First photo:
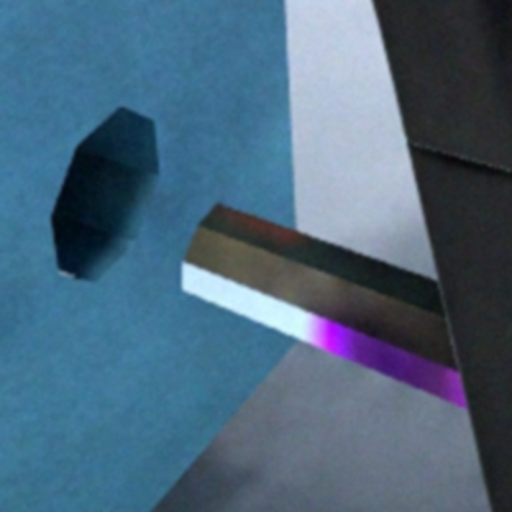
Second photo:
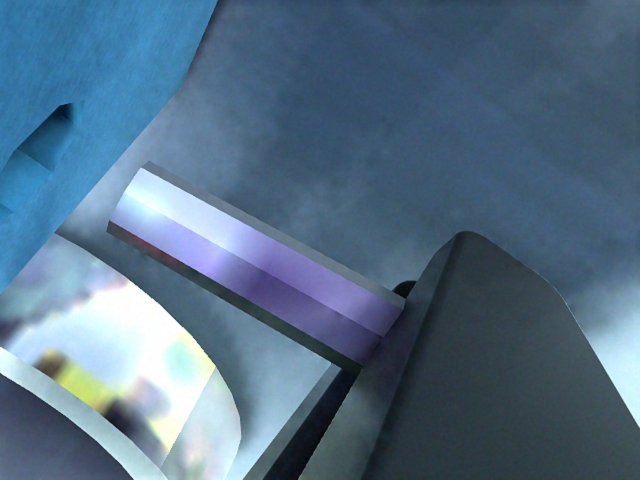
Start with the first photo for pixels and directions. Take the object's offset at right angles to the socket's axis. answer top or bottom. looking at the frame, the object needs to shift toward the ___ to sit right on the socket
top
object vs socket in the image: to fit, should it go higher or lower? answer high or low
high
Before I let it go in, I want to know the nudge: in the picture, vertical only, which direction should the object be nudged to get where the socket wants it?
Up
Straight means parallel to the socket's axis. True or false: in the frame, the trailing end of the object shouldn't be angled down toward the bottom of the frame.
True
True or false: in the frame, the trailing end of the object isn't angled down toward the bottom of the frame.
False
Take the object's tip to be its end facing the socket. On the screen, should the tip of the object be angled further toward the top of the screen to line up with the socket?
No
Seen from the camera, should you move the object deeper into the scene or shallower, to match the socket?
Shallower
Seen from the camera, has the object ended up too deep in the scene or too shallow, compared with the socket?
Too deep
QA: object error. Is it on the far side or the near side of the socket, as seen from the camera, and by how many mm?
Far side, 1.5 mm
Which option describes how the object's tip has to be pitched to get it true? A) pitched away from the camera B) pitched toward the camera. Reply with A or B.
A
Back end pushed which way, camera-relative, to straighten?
Toward the camera.
